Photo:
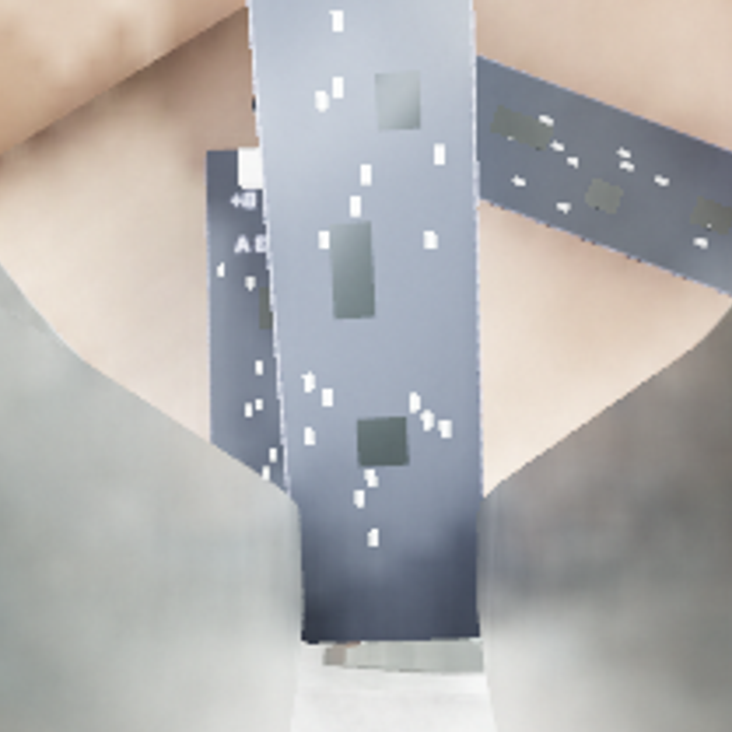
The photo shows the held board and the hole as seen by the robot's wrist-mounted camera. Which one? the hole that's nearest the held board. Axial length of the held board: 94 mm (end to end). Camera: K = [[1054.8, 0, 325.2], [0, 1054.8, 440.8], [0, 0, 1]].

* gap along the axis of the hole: 2.7 mm
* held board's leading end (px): (392, 639)
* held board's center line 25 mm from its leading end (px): (381, 411)
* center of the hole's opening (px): (458, 655)

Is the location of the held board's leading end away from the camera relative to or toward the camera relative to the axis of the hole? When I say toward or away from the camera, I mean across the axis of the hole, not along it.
toward
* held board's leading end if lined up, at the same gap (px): (459, 633)
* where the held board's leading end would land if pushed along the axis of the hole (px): (392, 661)

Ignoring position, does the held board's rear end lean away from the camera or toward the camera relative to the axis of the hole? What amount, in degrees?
2° away

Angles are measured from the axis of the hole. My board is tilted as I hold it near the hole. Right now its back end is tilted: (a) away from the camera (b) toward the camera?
a

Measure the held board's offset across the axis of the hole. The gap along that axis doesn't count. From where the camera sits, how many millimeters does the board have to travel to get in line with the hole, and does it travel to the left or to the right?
7.0 mm, to the right

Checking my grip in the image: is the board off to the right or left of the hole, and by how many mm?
Left, 7.0 mm
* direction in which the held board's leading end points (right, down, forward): [0.06, 0.96, 0.29]
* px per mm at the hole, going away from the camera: 4.8
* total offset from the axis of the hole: 7.3 mm
